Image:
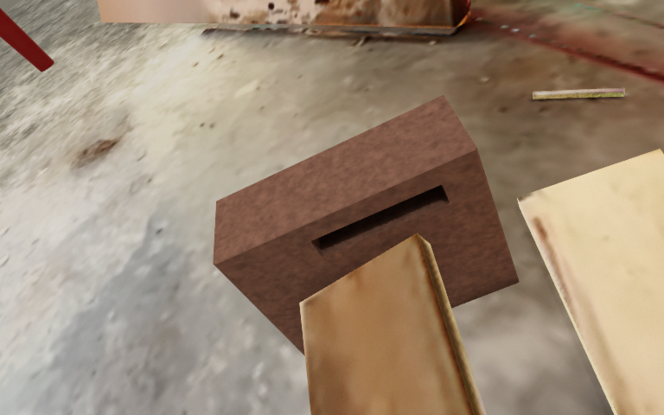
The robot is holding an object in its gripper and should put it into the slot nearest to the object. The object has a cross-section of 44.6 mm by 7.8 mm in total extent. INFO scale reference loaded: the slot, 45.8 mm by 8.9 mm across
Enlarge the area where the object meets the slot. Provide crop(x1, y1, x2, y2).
crop(160, 110, 450, 400)
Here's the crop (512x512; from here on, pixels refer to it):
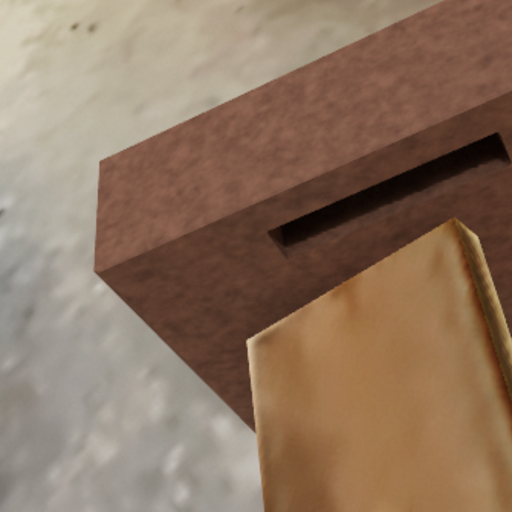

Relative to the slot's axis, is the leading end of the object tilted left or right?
right

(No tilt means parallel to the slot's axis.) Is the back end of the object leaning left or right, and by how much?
Left, 2°

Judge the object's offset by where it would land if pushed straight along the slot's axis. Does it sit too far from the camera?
Yes.

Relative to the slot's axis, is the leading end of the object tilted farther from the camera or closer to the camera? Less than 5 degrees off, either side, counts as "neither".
neither

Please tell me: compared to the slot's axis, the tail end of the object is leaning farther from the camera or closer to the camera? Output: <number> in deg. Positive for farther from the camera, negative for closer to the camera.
2

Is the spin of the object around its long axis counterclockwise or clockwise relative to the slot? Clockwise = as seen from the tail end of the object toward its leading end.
counterclockwise
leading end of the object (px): (356,288)
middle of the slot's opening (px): (388,198)
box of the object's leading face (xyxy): [245, 210, 477, 355]
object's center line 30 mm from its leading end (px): (389,449)
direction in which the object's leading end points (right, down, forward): [-0.12, -0.69, 0.71]

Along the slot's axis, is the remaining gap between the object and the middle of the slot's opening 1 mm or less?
no
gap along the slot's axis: 17.5 mm
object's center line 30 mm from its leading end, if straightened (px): (394,444)
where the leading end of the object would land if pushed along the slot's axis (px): (339,217)
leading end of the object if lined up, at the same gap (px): (410,268)
